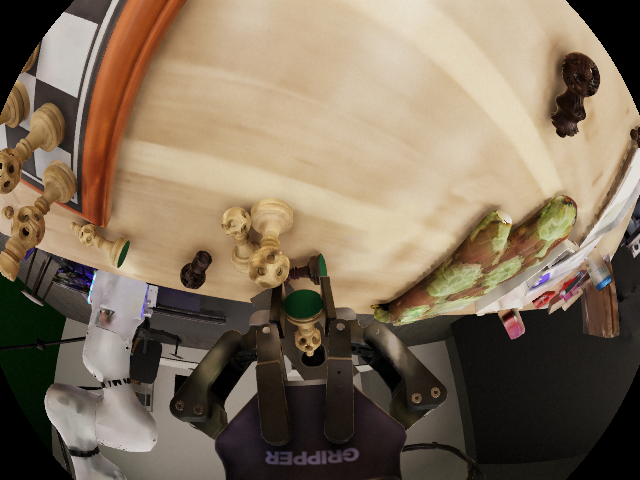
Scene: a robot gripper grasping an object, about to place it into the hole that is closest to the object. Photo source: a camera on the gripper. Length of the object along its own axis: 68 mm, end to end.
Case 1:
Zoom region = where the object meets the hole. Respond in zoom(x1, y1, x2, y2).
zoom(270, 280, 370, 380)
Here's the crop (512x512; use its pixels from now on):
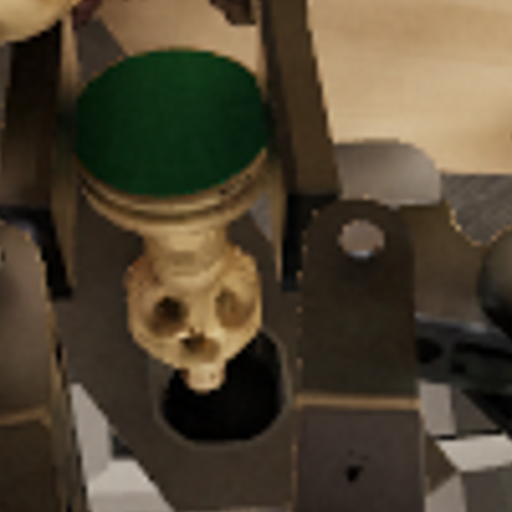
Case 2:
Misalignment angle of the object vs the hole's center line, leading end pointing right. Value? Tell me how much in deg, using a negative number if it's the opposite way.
3
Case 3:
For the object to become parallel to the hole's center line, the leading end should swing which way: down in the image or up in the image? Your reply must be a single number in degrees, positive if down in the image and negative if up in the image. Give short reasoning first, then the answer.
Leading end at (204, 379)
50 mm back along its center line: (178, 203)
If it were straight, that would be at (191, 317)
The difference has a component of 120.9 px up in the image
At about 6.72 px/mm, that's 120.9 / 6.72 = 18.0 mm
Its rear end leans asin(18.0 / 50) = 21° that way, so its leading end points down in the image
Answer: -21
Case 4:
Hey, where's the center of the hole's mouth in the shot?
(219, 381)
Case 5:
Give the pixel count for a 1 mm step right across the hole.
5.7
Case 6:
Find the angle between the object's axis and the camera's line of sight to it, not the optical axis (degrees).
31
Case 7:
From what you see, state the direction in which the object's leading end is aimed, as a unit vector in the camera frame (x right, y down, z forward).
[0.05, 0.85, 0.52]
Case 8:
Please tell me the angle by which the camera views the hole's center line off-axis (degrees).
10
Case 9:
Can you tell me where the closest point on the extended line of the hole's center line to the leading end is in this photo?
(219, 379)
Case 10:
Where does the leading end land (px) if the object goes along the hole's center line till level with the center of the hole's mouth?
(204, 381)
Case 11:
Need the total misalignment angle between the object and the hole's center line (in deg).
21
